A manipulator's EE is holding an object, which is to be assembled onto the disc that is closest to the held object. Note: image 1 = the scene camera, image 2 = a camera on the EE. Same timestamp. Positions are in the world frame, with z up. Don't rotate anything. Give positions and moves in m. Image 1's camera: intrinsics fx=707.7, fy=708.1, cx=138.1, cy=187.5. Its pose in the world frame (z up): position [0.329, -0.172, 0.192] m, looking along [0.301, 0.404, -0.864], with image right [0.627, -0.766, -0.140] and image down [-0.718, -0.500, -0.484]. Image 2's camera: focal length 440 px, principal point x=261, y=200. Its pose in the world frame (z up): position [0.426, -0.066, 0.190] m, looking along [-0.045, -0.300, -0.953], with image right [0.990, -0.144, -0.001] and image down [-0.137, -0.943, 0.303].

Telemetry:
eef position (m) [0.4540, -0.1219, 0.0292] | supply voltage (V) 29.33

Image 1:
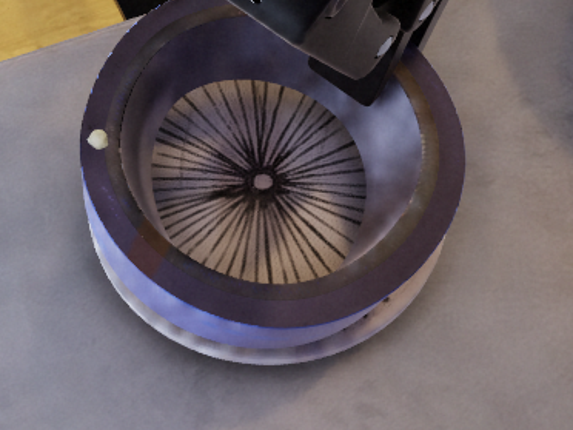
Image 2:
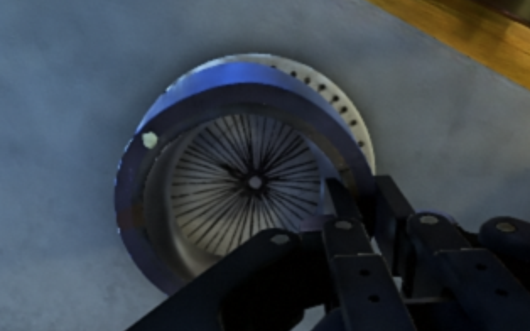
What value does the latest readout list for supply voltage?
29.33 V
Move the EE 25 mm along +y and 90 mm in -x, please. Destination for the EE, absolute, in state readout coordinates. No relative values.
[0.3640, -0.0969, 0.0292]
